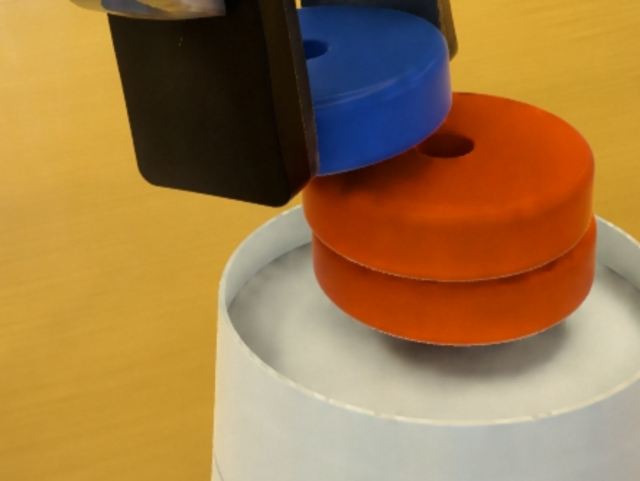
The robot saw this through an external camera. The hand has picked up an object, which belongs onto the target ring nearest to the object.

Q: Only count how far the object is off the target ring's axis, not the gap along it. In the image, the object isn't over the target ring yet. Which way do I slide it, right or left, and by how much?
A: Right, 17 mm
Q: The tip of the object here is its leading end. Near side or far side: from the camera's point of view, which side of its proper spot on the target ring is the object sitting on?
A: Far side
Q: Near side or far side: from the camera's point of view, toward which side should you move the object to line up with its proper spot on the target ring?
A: Near side
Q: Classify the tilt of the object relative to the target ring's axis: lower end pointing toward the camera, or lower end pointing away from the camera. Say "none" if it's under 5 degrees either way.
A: none
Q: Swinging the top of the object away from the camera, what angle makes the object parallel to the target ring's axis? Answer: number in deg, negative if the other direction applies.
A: -1
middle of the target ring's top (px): [444, 143]
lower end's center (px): [309, 119]
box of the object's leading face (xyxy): [169, 66, 452, 184]
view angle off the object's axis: 67 degrees
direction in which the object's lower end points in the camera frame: [0.16, 0.92, 0.35]
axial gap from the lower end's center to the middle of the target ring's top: 3 mm
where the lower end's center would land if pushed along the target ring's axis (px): [309, 140]
